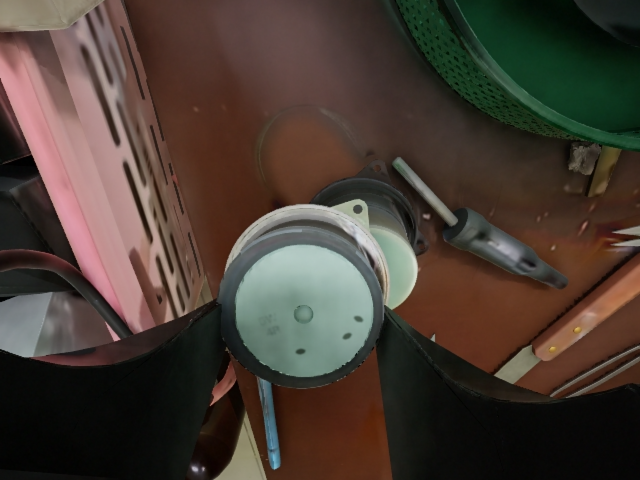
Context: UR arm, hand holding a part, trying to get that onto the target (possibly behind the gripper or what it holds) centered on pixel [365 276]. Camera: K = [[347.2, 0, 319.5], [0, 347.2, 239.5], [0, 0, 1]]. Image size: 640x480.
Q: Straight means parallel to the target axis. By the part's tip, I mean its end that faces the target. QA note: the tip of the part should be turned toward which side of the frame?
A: Right

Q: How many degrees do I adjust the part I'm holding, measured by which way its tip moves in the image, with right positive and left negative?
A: 2°

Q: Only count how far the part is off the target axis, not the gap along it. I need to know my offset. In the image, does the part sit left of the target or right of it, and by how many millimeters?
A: Left of it, 28.7 mm

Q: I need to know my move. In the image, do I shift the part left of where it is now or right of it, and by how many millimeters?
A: Right of it, 28.7 mm

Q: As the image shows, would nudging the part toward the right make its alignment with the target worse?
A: No

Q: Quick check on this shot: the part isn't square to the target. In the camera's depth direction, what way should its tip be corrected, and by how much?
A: Toward the camera, 14°

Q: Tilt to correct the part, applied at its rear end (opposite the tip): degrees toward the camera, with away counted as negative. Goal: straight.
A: -14°

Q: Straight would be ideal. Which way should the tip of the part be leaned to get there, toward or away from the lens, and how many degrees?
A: Toward the lens, 14°

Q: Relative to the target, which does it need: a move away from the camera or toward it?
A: away

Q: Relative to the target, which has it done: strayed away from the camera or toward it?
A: toward

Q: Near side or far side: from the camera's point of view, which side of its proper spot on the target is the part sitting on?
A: Near side
